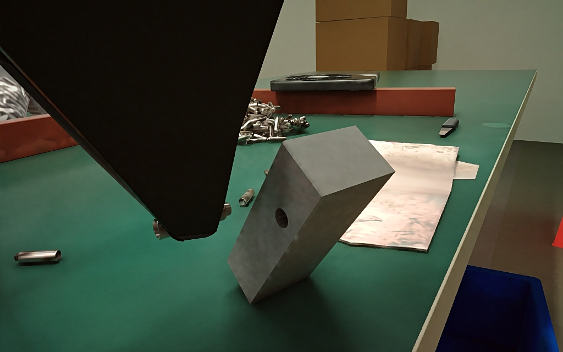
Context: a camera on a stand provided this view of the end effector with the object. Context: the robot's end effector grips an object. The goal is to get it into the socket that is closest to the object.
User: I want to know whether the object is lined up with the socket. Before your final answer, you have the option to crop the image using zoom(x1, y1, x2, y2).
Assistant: zoom(130, 110, 310, 290)
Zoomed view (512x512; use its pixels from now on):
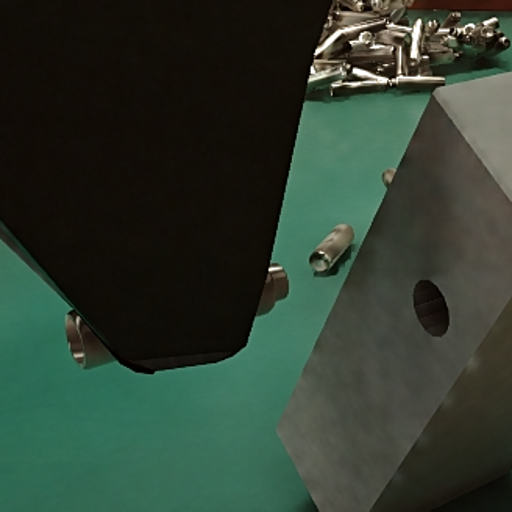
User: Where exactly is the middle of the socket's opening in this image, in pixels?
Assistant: [430, 308]
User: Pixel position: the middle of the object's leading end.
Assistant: [281, 280]
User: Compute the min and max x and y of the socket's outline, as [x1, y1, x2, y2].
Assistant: [412, 279, 449, 337]
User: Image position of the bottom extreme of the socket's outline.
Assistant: [440, 337]
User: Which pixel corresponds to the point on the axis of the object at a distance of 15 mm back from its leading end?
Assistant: [138, 322]
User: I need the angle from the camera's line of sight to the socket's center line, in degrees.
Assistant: 57
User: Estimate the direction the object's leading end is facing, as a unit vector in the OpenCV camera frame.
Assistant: [0.81, -0.22, 0.55]
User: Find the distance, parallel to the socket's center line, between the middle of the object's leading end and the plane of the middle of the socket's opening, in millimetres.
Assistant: 19 mm
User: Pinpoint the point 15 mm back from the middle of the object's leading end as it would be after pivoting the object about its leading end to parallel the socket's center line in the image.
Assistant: [140, 323]
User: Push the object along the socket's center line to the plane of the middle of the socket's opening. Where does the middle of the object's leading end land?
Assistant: [430, 234]
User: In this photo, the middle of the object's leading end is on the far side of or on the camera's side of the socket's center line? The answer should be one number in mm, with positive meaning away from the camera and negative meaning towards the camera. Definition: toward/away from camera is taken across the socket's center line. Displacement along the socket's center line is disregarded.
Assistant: -5
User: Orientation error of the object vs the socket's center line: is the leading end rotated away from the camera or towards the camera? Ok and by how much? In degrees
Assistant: 1 degree towards
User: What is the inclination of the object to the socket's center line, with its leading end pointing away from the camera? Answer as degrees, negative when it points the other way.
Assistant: -1
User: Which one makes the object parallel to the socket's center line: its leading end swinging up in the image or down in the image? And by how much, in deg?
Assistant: 1 degree up
